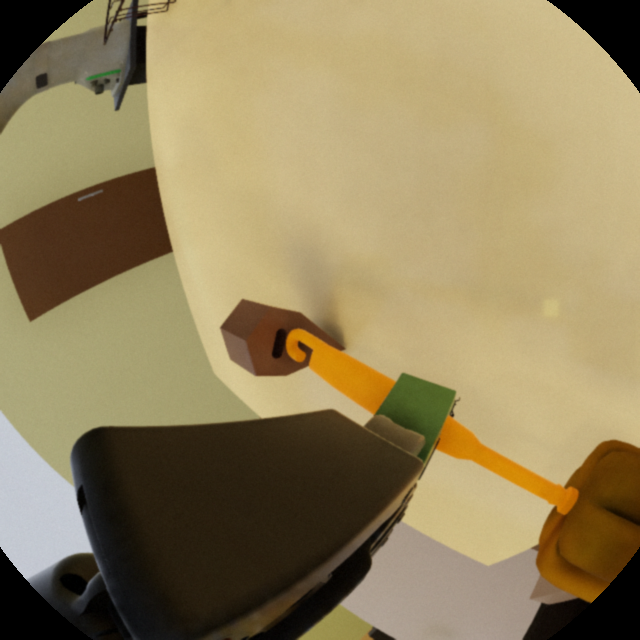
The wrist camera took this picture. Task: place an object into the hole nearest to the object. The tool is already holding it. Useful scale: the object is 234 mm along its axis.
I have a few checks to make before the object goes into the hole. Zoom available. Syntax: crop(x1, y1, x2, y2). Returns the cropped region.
crop(240, 280, 370, 410)
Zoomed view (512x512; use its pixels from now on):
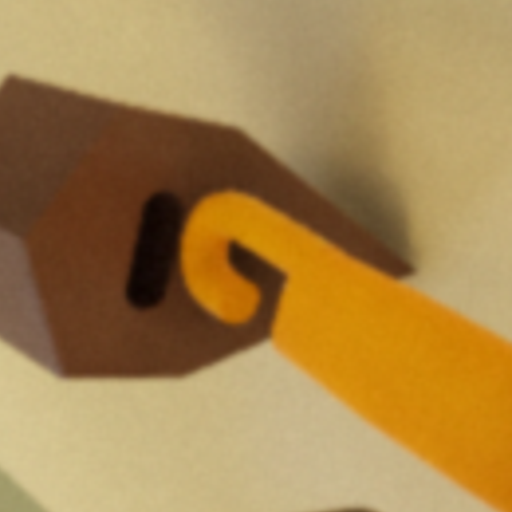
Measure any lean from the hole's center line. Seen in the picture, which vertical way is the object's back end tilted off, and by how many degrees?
Down, 8°
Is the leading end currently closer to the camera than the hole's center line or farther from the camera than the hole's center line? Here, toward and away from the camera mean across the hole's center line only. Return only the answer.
Farther
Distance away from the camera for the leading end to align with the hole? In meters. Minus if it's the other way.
-0.0028
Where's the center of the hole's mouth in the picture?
[154, 250]
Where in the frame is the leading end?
[194, 228]
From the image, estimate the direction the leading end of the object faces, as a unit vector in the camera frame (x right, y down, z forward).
[-0.64, -0.32, 0.70]
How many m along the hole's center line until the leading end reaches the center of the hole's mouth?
0.0029 m
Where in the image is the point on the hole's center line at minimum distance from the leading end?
[167, 256]
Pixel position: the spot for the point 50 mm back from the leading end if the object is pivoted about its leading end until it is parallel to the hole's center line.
[477, 332]
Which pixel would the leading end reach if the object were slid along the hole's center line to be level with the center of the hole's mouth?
[181, 223]
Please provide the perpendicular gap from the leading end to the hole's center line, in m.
0.0059 m
